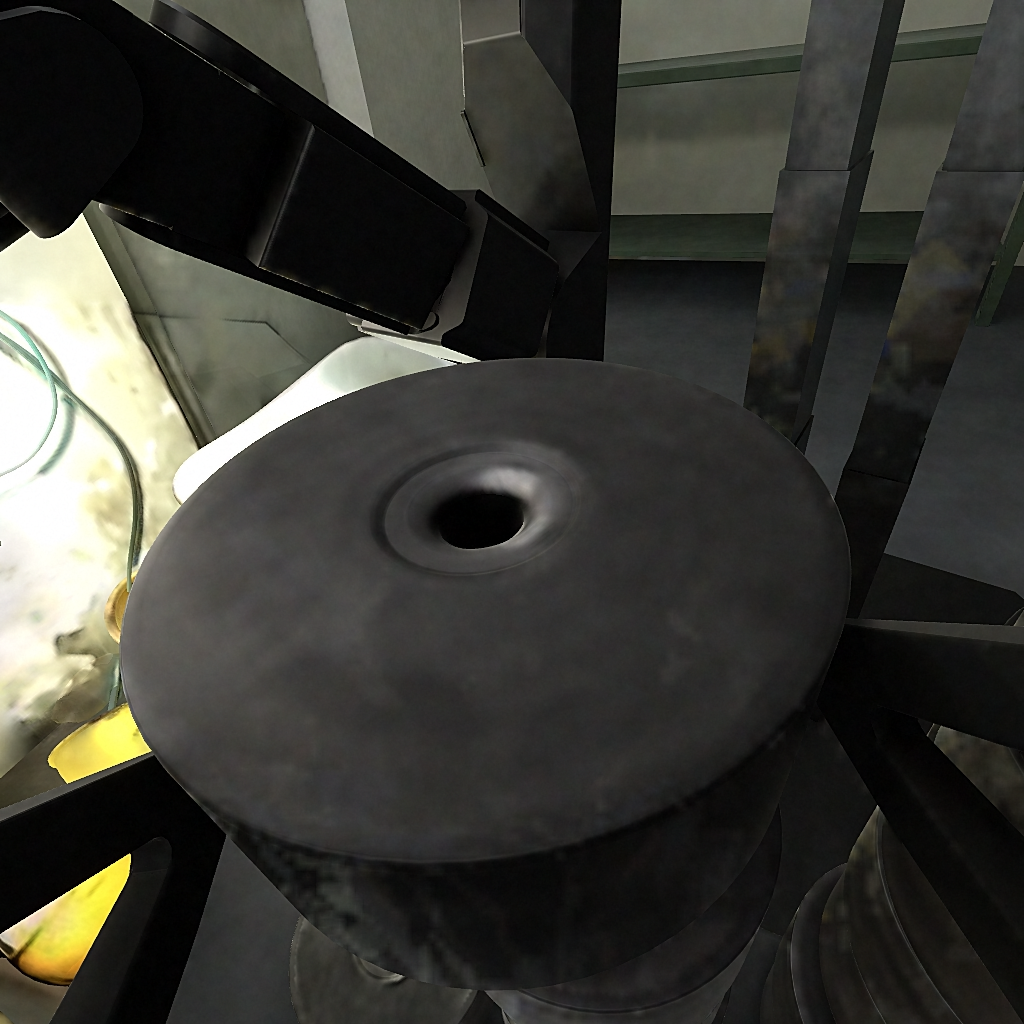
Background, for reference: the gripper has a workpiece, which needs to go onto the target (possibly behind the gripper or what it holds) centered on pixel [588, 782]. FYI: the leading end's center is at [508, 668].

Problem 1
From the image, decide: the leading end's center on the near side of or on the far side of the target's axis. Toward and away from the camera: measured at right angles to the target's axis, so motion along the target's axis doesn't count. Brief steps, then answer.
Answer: Leading end at [508, 668], target at [588, 782]
Gap along the axis ≈ 66.4 mm
Pushed straight on, it lands at [536, 825]
Its miss has a component of 38.1 px to the near side
Scale that way ≈ 3.81 px/mm
Offset = 38.1 / 3.81 = 10.0 mm
Answer: near side
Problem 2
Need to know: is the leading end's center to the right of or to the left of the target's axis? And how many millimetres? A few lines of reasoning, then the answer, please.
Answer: Leading end at [508, 668], target at [588, 782]
Gap along the axis ≈ 66.4 mm
Pushed straight on, it lands at [536, 825]
Its miss has a component of 56.9 px left
Scale that way ≈ 3.77 px/mm
Offset = 56.9 / 3.77 = 15.1 mm
Answer: 15.1 mm left
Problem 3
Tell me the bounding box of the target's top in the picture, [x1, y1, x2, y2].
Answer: [411, 640, 782, 1010]
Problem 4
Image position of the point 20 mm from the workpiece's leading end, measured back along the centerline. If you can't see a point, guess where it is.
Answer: [494, 596]
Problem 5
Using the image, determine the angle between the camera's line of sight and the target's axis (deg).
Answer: 27
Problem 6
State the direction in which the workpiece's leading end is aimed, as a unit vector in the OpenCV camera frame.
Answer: [0.11, 0.77, 0.62]
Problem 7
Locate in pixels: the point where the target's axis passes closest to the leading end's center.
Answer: [580, 619]
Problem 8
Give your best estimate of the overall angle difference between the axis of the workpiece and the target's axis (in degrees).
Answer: 0
